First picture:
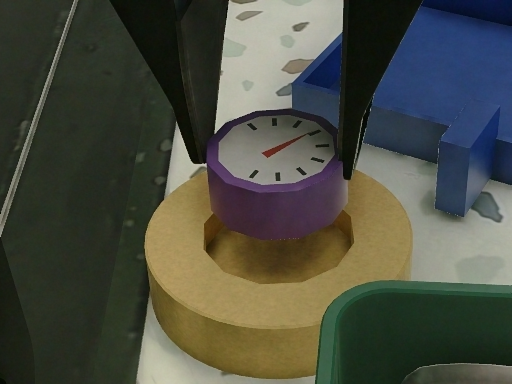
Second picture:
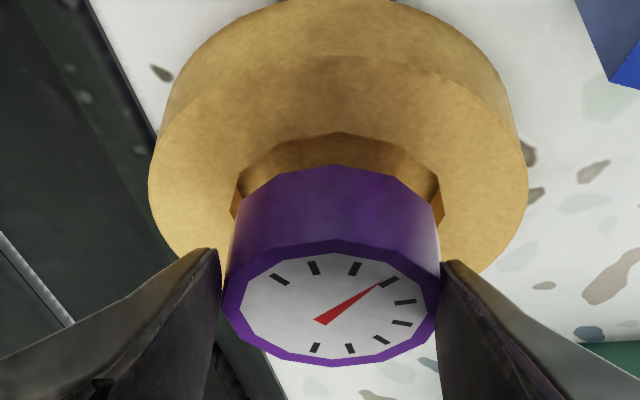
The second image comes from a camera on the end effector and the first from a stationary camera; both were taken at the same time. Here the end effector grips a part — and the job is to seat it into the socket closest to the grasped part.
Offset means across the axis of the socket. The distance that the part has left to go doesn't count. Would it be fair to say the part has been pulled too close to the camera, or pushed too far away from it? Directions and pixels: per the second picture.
pulled
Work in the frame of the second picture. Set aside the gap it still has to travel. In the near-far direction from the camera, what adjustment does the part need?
Move it farther from the camera.
